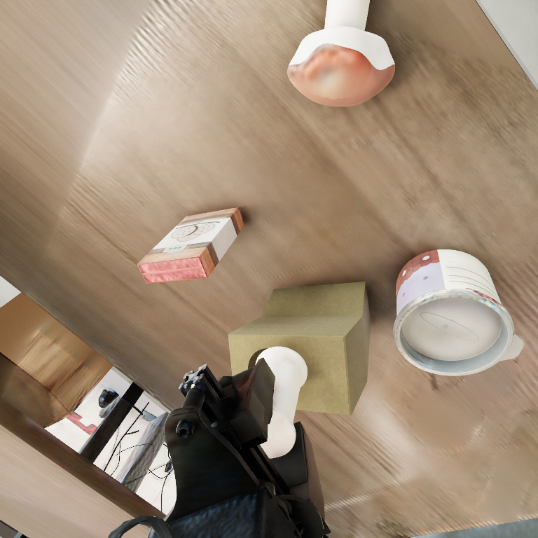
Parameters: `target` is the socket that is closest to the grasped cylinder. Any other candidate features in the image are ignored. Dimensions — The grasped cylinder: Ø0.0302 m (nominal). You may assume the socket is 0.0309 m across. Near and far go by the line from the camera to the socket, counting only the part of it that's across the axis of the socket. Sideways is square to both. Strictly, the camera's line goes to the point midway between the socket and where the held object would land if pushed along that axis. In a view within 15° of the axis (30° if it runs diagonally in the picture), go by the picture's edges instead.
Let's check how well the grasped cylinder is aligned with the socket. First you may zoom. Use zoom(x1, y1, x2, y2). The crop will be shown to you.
zoom(220, 290, 350, 420)
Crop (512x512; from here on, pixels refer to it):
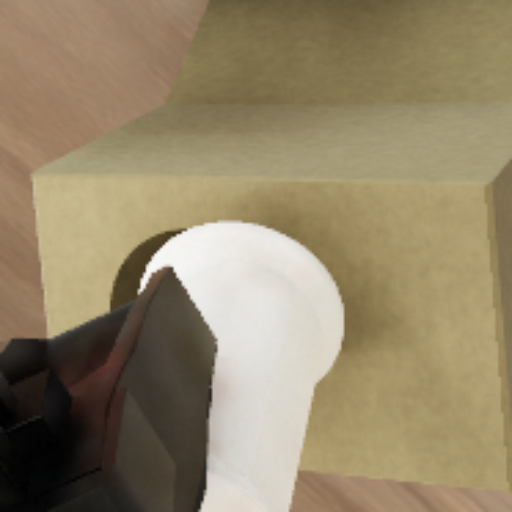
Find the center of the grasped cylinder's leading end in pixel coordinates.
[241, 310]
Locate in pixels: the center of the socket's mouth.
[197, 325]
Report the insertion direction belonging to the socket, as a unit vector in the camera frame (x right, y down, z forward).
[0.41, -0.11, 0.91]
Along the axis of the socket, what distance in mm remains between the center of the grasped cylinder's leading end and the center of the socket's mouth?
12 mm
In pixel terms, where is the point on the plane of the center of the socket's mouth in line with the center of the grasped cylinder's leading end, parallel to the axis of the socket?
[269, 284]
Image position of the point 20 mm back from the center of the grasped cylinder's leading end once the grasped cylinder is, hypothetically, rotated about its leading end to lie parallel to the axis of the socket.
[185, 360]
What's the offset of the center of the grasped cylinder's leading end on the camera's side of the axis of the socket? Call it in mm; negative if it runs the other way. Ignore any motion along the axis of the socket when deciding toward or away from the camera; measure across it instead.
15
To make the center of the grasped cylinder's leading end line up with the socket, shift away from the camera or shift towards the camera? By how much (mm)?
Away, 15 mm
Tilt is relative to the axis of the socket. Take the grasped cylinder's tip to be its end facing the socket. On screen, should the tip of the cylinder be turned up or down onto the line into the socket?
down
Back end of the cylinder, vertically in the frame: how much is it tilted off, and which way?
18°, down
